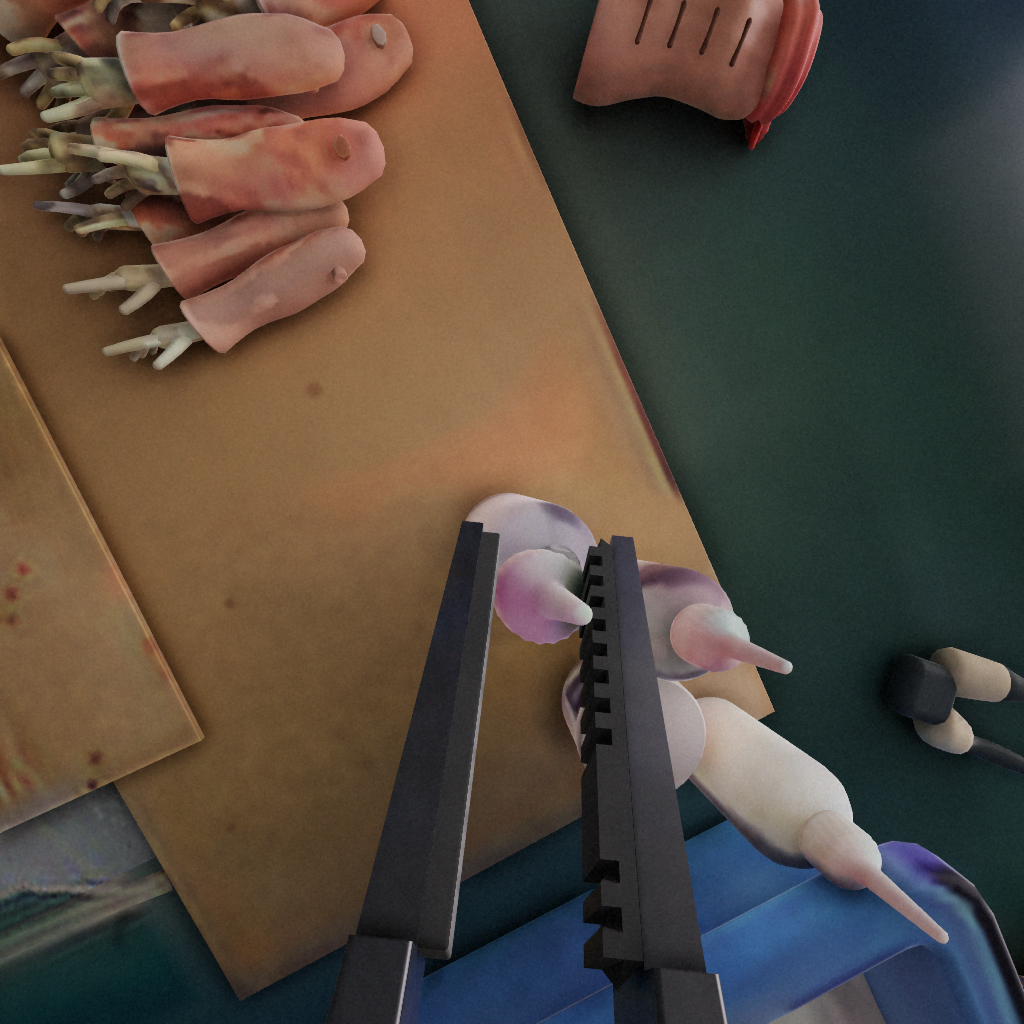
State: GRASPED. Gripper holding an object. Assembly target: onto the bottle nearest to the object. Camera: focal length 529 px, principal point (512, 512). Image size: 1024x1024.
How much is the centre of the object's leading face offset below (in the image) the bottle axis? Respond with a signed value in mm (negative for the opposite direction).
-2
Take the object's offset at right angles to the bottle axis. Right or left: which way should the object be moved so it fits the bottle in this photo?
right
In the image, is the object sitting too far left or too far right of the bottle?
Left
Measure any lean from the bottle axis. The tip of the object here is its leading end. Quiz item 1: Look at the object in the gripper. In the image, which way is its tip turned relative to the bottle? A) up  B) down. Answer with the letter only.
B
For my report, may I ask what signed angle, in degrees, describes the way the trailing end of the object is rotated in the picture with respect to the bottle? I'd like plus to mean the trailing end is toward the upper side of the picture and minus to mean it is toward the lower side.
+8°
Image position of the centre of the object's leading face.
(533, 592)
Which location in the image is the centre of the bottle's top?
(557, 574)
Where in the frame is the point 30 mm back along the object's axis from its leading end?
(570, 609)
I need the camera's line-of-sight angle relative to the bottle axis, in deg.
15°
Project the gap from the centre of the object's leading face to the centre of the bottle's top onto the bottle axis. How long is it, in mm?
Hard to tell from nearly end-on: about 24 to 39 mm. A side view would settle it.
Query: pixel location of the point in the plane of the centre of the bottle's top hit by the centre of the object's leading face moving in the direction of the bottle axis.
(517, 567)
